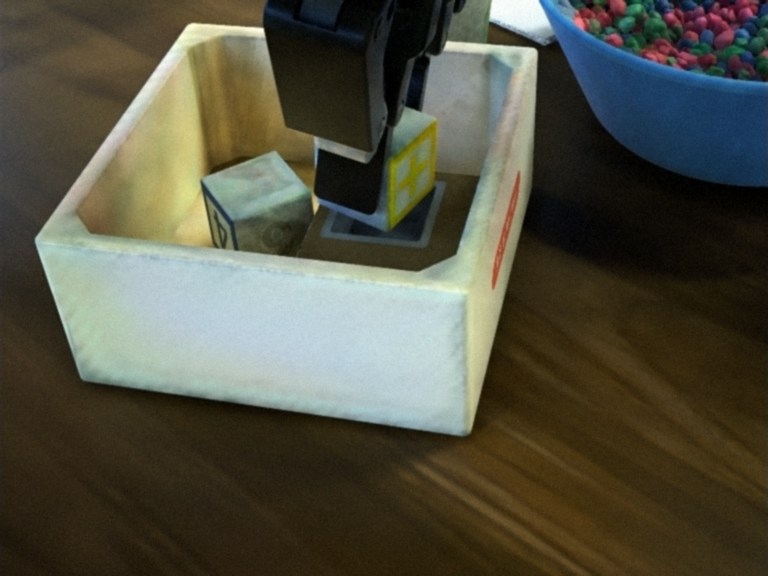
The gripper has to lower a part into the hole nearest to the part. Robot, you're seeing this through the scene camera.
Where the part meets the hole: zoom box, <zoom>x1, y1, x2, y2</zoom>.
<zoom>290, 110, 490, 310</zoom>
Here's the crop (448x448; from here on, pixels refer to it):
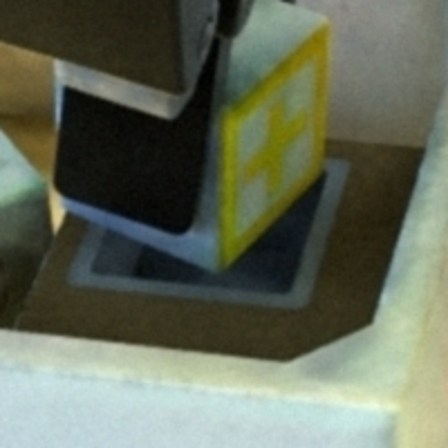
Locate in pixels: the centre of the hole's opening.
(211, 221)
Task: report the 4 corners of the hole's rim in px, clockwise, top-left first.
(138, 151), (330, 170), (289, 295), (86, 273)
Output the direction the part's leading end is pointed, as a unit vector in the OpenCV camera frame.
[0.01, 0.74, 0.67]
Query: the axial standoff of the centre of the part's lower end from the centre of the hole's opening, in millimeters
2.3
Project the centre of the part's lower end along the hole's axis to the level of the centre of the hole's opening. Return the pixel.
(193, 204)
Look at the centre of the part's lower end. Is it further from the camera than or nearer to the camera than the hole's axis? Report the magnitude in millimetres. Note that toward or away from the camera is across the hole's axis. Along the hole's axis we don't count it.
4.4 mm further
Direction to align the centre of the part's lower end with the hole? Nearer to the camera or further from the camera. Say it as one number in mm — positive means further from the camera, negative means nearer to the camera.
-4.4
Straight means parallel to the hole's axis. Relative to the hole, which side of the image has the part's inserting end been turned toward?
Left
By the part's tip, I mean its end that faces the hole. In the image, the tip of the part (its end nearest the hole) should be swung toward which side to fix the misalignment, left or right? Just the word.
right
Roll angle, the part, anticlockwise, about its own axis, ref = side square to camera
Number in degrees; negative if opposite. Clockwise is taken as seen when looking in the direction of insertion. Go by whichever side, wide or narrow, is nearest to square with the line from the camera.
-35
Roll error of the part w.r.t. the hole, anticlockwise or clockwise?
Clockwise
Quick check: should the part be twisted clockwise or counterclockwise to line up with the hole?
counterclockwise
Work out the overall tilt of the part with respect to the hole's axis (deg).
2
